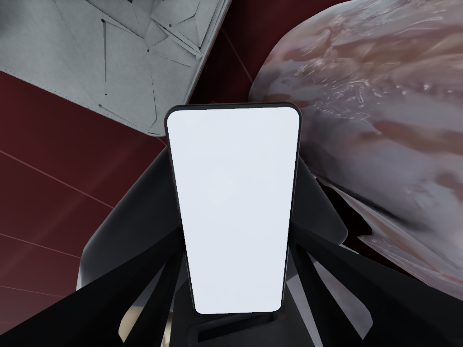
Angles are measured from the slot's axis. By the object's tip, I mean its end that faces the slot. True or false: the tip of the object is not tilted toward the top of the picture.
True
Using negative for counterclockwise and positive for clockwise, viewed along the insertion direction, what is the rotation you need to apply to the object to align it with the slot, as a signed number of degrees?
-10°
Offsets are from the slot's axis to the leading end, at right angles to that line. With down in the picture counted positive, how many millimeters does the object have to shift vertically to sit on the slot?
2.4 mm
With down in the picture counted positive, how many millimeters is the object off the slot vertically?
-2.4 mm
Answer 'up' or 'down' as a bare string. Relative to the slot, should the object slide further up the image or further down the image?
down
